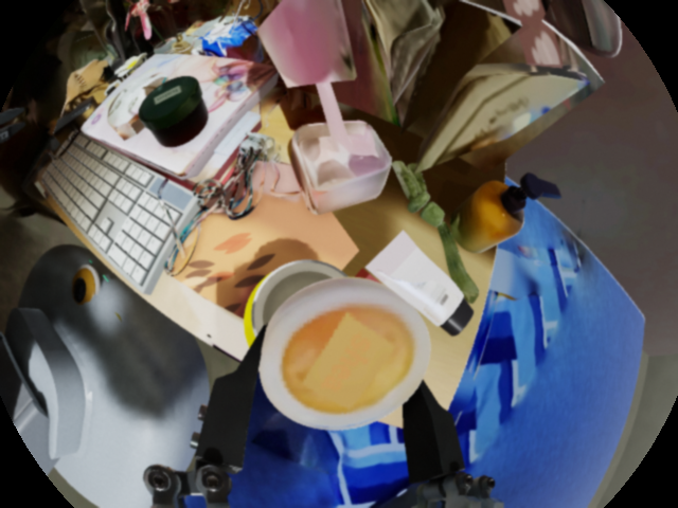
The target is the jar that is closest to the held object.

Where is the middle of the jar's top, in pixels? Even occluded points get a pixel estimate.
(307, 315)

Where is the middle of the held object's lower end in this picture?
(342, 352)

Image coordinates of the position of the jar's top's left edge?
(250, 313)

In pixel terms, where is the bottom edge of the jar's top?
(307, 373)

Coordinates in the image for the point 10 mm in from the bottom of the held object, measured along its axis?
(347, 365)

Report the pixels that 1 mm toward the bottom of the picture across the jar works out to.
1.9

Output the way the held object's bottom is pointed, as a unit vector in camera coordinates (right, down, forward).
[-0.18, -0.17, 0.97]

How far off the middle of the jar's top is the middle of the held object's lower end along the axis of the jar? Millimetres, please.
Unclear when looking along the axis: about 21 to 36 mm. A side view would help.

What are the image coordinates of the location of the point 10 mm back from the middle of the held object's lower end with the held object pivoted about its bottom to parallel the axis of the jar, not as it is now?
(345, 355)

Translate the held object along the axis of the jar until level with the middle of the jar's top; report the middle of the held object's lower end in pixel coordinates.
(337, 347)

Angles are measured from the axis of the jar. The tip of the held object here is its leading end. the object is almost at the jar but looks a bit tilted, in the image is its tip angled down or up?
its tip is angled up.

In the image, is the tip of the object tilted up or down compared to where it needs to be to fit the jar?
up

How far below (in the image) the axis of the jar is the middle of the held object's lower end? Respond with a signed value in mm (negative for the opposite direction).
17

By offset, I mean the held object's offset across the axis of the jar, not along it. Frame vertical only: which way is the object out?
Toward the bottom

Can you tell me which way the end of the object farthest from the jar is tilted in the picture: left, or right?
Right

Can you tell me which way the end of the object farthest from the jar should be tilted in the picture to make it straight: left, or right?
Left
